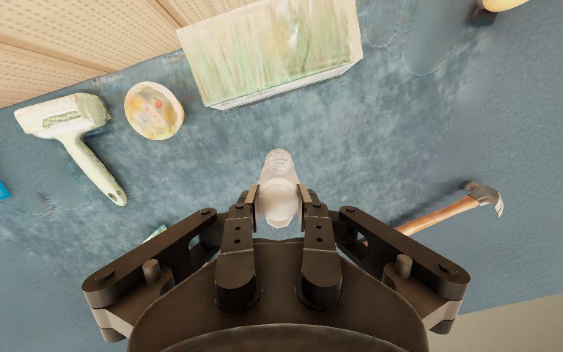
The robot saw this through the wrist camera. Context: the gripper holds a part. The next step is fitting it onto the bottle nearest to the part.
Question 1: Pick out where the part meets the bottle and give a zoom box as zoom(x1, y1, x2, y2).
zoom(220, 110, 340, 230)
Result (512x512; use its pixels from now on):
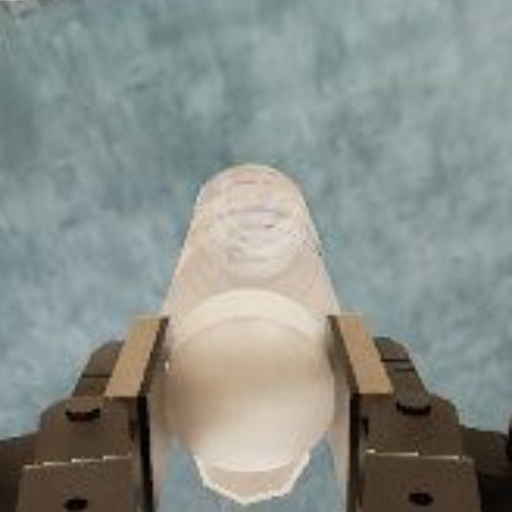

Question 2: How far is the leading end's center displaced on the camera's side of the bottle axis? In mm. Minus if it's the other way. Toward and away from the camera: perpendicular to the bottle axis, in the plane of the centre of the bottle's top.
23.9

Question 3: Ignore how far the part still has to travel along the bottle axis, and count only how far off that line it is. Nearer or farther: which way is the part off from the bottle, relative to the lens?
Nearer
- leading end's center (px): (249, 364)
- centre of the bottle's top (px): (250, 451)
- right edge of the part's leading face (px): (329, 365)
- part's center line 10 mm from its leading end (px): (249, 389)
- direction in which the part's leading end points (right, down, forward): [-0.01, -0.33, 0.94]
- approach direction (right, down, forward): [-0.01, -0.28, 0.96]
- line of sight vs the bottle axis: 28 degrees
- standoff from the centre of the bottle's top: 10.9 mm
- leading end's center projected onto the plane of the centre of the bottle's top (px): (249, 344)
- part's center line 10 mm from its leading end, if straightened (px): (249, 386)
